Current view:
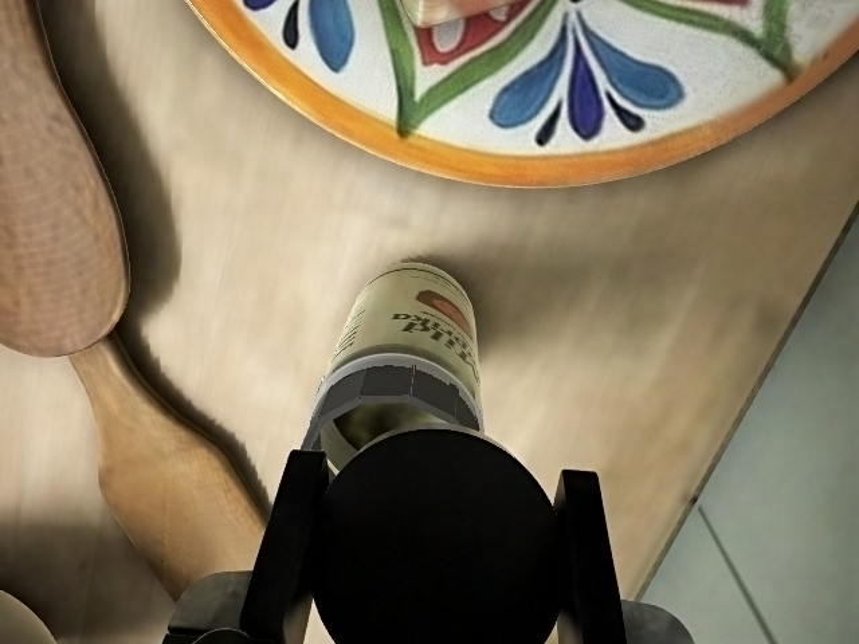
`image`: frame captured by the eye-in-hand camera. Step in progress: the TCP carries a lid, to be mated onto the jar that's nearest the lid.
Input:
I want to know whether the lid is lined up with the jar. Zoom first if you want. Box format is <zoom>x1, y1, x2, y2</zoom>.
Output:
<zoom>220, 180, 680, 640</zoom>
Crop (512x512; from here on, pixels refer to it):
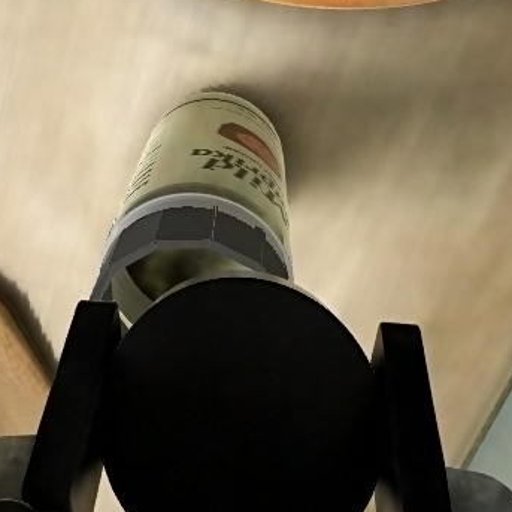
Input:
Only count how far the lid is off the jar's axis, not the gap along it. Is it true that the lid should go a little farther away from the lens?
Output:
No
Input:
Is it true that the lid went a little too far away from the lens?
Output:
Yes
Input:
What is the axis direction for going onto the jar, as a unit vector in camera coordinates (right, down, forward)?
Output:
[0.04, -0.35, 0.94]
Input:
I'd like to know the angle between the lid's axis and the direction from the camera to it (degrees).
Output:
12 degrees
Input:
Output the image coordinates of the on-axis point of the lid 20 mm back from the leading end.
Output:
x=241, y=424
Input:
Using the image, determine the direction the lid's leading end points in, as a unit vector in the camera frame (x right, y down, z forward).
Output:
[0.00, 0.11, 0.99]
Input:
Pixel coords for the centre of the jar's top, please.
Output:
x=188, y=331
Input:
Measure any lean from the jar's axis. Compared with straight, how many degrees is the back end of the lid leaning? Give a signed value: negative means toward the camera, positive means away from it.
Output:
-27°
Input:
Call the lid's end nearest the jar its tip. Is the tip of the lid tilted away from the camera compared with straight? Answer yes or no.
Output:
yes
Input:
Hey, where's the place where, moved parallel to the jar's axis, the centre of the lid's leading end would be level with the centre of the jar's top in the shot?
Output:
x=242, y=352
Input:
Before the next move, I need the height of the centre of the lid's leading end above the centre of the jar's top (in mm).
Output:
15.1 mm
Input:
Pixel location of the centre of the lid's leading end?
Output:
x=240, y=398
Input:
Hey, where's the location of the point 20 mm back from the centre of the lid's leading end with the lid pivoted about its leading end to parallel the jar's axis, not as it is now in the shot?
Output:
x=237, y=476
